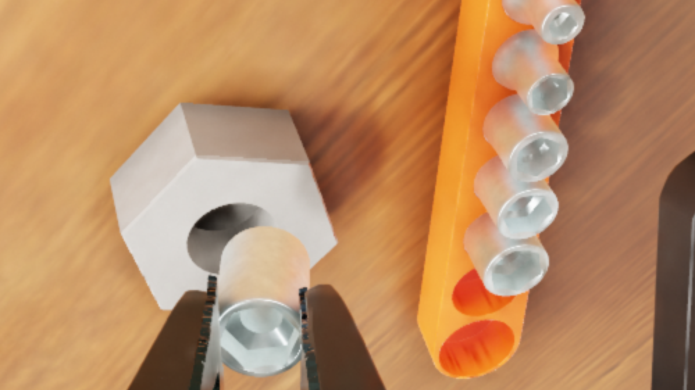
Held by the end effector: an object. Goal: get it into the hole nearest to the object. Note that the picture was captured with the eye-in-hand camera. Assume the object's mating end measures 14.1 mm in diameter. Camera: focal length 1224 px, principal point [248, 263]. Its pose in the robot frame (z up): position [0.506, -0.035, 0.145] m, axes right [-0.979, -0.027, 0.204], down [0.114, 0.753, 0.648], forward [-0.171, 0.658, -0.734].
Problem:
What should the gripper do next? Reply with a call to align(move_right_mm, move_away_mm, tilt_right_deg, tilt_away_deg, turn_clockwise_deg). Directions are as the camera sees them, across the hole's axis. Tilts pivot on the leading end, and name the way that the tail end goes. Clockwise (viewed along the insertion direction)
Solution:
align(-3.9, 10.4, 11, 12, 0)

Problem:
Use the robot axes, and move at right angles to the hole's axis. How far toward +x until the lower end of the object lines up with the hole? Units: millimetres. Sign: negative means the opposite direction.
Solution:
1

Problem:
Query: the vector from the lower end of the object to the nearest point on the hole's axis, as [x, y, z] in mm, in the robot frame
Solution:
[1.1, 11.0, 0.0]

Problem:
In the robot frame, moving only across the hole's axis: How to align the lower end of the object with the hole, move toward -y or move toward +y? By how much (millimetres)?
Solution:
11 mm +y

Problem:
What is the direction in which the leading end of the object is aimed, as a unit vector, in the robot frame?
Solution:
[-0.24, 0.15, -0.96]

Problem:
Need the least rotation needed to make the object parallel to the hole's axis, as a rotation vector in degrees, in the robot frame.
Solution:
[-9, -14, 0]
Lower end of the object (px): [265, 262]
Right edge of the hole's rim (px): [277, 225]
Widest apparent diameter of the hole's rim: 93 px
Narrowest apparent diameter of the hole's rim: 70 px
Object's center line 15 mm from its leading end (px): [262, 317]
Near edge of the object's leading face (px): [255, 225]
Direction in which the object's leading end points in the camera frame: [0.04, -0.53, 0.84]
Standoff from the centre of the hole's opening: 19 mm
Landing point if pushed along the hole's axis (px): [240, 188]
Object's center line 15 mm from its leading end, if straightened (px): [287, 328]
